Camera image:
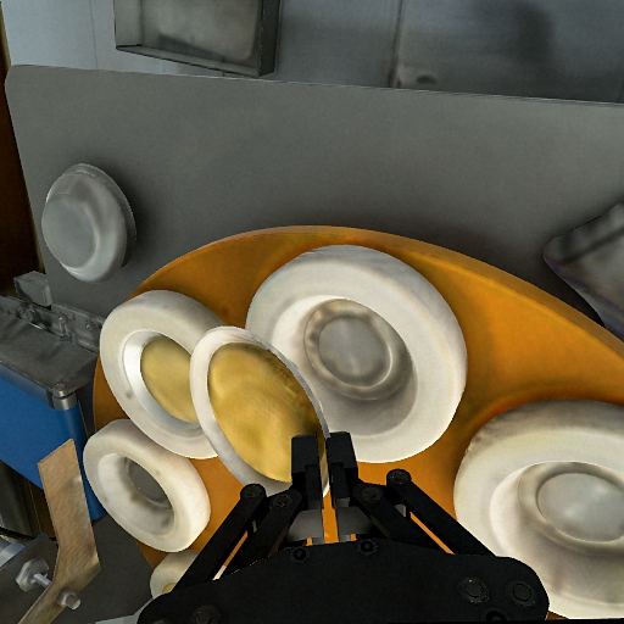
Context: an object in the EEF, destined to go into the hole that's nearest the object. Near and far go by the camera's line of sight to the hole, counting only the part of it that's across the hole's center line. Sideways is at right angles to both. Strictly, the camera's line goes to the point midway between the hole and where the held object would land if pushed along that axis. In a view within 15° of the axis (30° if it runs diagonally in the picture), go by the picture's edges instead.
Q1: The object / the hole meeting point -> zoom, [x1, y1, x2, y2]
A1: [140, 130, 490, 480]
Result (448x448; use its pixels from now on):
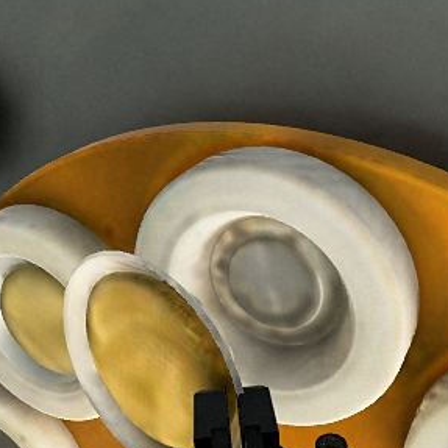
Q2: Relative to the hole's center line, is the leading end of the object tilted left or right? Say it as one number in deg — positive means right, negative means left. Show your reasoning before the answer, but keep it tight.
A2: Leading end at (178, 349)
10 mm back along its center line: (155, 364)
If it were straight, that would be at (160, 367)
The difference has a component of 5.7 px left
At about 3.38 px/mm, that's 5.7 / 3.38 = 1.7 mm
Its tail end leans asin(1.7 / 10) = 10° that way, so its leading end points right
So: 10
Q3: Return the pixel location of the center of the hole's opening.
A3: (256, 306)
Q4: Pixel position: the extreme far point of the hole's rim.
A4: (207, 357)
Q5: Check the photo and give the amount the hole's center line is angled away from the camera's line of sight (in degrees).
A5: 40
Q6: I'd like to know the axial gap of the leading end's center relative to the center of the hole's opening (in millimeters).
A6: 37.5
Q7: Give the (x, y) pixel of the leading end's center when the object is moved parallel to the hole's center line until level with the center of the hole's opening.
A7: (233, 293)
